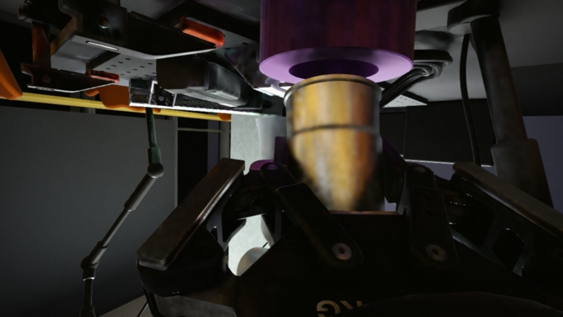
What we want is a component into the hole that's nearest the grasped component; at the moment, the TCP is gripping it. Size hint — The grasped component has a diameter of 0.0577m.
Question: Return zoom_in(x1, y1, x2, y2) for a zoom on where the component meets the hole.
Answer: zoom_in(180, 0, 460, 280)
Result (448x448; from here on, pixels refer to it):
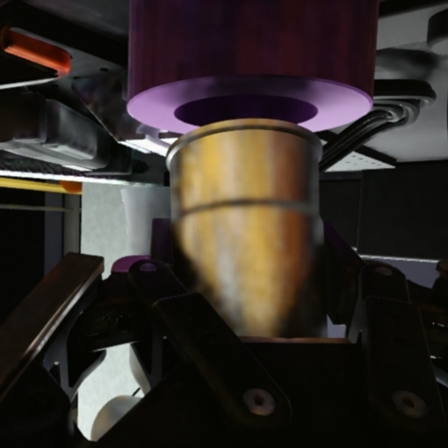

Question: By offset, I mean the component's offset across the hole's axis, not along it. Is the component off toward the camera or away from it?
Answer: toward

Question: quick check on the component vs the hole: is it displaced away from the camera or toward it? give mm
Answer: toward the camera, 18.1 mm

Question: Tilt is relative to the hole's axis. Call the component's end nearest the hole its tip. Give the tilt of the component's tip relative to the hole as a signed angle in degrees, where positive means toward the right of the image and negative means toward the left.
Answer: -3°

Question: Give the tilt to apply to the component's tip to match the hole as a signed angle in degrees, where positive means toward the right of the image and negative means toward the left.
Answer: +3°

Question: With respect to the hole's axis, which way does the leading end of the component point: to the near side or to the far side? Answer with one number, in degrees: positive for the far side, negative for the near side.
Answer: +16

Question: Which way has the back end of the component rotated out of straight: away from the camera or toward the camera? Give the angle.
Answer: Toward the camera, 16°

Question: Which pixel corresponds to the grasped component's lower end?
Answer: [241, 157]

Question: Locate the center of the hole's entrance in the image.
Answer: [243, 115]

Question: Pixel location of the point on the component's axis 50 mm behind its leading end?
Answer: [244, 289]

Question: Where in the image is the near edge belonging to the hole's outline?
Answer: [244, 94]

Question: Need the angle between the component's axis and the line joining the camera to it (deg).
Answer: 65°

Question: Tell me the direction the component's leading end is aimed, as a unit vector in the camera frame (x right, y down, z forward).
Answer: [0.02, -0.98, 0.22]

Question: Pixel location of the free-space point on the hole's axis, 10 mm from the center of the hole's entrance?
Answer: [242, 139]

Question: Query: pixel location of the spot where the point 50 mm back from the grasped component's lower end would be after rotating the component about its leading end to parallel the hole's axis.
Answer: [236, 288]

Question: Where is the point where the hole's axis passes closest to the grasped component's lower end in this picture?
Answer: [241, 164]

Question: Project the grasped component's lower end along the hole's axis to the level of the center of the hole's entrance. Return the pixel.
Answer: [244, 103]
